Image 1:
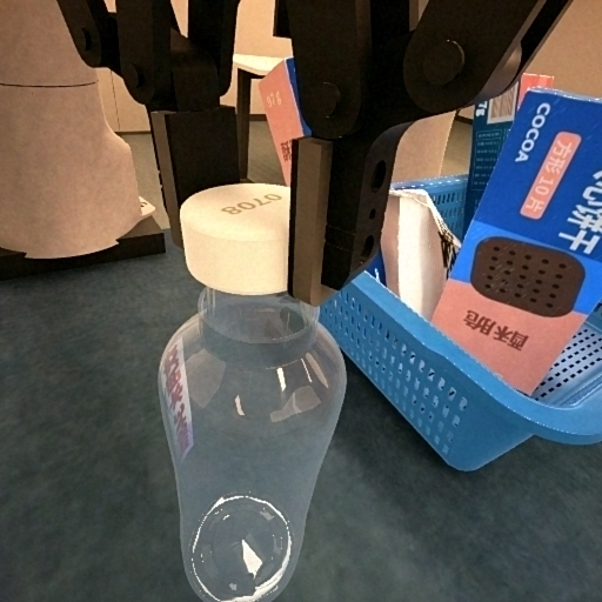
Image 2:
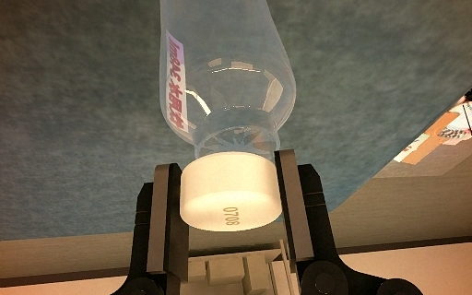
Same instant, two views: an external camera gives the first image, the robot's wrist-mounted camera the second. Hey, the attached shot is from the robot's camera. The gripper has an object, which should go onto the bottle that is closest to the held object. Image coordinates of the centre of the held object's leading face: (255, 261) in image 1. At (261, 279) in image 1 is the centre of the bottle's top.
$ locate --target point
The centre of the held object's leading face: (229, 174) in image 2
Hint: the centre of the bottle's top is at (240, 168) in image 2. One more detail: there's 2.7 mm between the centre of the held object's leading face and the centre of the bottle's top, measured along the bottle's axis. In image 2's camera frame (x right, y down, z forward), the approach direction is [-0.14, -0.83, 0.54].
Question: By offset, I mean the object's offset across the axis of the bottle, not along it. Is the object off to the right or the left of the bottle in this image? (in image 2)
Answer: The left
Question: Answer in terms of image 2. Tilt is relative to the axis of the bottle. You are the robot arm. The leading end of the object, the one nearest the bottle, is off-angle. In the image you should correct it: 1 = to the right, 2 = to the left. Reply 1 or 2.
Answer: 2
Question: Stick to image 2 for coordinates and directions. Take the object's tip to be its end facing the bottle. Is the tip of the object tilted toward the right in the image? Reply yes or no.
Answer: yes
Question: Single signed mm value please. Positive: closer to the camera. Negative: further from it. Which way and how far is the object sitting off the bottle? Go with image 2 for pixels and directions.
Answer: 1.8
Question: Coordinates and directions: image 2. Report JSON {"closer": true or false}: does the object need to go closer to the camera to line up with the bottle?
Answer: {"closer": false}
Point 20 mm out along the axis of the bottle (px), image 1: (267, 209)
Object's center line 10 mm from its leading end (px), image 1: (254, 227)
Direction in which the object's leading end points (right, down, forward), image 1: [-0.04, 0.83, 0.56]
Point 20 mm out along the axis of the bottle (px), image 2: (249, 217)
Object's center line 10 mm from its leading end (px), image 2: (230, 199)
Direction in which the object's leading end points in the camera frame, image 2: [-0.06, -0.85, 0.52]
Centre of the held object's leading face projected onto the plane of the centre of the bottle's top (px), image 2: (228, 168)
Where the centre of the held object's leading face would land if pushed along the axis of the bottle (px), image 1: (254, 270)
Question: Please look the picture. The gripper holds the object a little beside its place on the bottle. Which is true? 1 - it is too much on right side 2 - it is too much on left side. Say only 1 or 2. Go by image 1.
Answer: 2
